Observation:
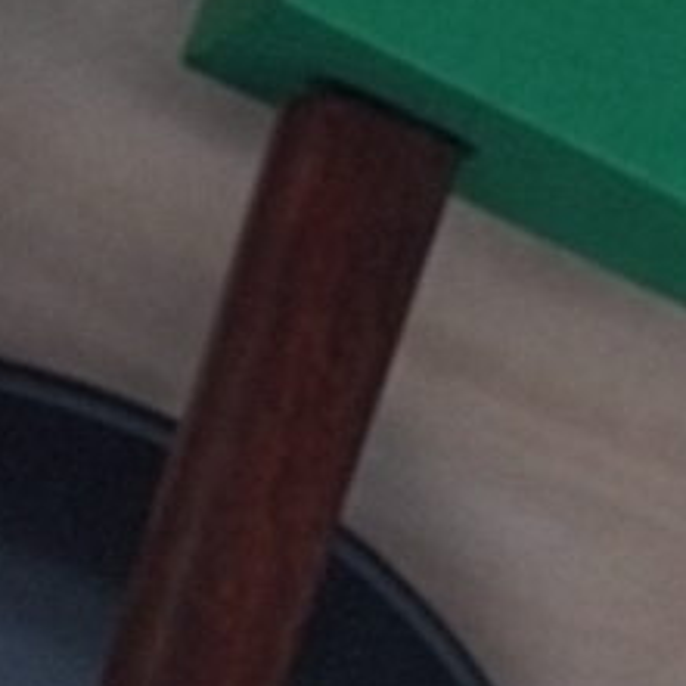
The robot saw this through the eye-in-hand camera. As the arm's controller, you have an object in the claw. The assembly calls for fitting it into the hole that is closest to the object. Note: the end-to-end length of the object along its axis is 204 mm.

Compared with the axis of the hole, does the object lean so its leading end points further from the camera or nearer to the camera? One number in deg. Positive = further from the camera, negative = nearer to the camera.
5
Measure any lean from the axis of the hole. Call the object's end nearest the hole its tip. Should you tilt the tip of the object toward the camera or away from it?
toward
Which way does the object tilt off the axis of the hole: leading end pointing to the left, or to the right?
Left
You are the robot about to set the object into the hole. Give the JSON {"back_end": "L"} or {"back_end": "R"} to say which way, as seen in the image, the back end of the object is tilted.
{"back_end": "R"}
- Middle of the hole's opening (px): (381, 120)
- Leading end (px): (368, 124)
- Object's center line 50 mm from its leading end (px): (204, 636)
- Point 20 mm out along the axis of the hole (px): (306, 322)
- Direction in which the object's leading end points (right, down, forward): [0.30, -0.95, 0.09]
